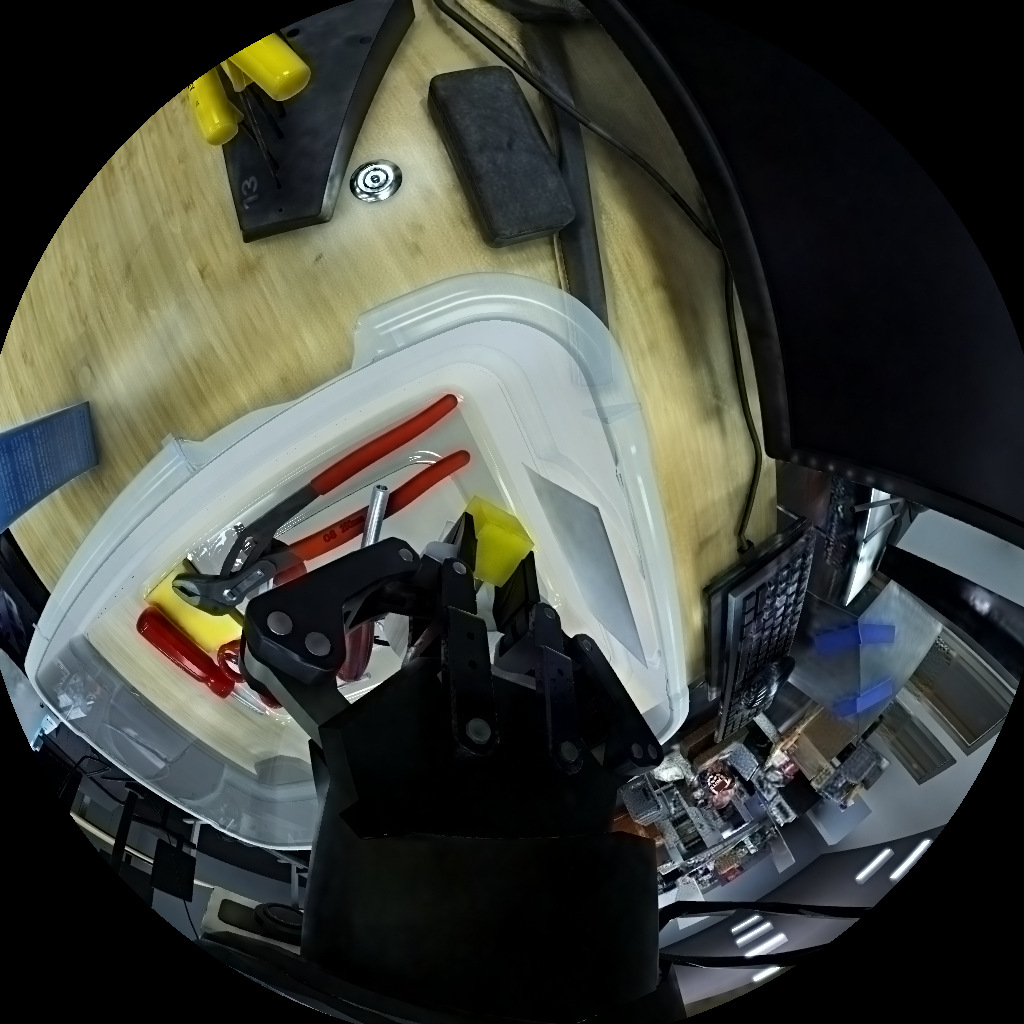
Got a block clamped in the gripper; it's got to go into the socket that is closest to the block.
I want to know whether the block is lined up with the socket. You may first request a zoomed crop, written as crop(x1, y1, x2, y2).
crop(380, 500, 590, 710)
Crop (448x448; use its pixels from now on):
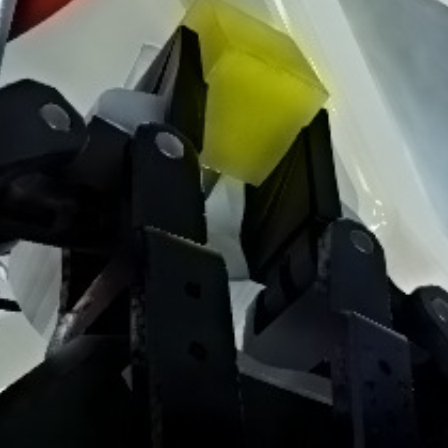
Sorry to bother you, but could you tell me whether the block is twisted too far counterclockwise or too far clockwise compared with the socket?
Counterclockwise
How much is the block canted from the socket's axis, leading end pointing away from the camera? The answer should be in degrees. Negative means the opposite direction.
-3.1
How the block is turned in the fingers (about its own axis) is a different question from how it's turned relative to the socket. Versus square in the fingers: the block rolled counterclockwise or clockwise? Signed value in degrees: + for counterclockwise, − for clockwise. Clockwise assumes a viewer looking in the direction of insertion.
10.5
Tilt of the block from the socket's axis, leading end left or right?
Left
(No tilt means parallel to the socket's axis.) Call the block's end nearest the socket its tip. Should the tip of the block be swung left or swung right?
It should be swung right.
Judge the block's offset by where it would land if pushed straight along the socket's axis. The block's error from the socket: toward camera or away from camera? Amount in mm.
Toward camera, 7.3 mm.
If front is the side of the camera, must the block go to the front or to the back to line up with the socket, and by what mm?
To the back, 7.3 mm.
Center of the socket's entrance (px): (179, 187)
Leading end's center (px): (198, 133)
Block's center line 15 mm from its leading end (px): (237, 79)
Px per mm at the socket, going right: 4.4
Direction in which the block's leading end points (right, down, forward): [-0.57, 0.79, 0.22]
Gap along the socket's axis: 18.1 mm
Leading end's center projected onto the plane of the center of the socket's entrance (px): (163, 197)
